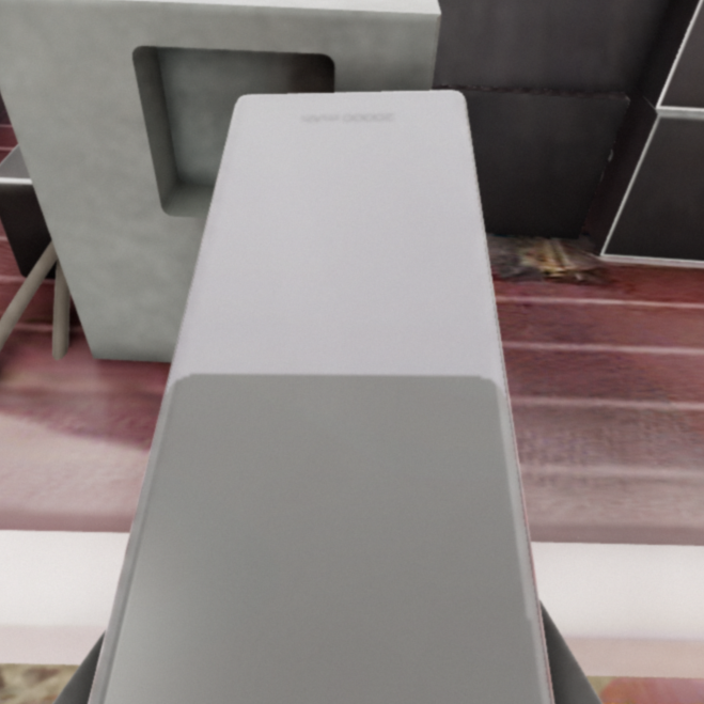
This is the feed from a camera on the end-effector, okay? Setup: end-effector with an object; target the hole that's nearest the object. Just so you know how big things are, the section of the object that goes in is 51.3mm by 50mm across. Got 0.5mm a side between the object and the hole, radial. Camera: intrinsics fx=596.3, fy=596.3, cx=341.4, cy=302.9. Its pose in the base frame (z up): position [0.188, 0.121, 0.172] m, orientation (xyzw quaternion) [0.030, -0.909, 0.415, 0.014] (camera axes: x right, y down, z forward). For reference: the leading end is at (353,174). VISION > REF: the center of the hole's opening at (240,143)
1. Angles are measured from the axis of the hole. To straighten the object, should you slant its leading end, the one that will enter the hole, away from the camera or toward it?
away
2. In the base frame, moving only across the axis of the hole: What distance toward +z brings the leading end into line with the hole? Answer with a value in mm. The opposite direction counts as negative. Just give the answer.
-3
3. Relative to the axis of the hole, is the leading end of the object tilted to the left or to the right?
Left
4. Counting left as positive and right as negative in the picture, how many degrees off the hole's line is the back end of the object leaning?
-3°
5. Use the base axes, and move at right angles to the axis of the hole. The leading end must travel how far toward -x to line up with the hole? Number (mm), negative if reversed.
-32
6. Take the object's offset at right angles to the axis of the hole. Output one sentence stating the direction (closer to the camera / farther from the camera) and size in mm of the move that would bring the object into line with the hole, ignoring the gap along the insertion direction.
Move it 10 mm farther from the camera.
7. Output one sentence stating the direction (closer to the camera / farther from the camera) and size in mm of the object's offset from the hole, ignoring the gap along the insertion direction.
The object is 10 mm closer to the camera.
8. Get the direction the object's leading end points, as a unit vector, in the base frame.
[0.01, -0.98, 0.21]
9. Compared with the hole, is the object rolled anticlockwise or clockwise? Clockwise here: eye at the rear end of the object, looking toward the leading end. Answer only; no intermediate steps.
Anticlockwise
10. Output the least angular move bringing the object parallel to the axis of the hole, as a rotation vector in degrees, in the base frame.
[12, 0, -1]
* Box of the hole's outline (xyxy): [129, 45, 335, 224]
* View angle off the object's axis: 41°
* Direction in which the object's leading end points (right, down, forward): [0.04, -0.80, 0.60]
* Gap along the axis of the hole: 19 mm
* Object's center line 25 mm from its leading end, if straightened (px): (349,229)
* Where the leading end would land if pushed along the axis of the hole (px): (355,140)
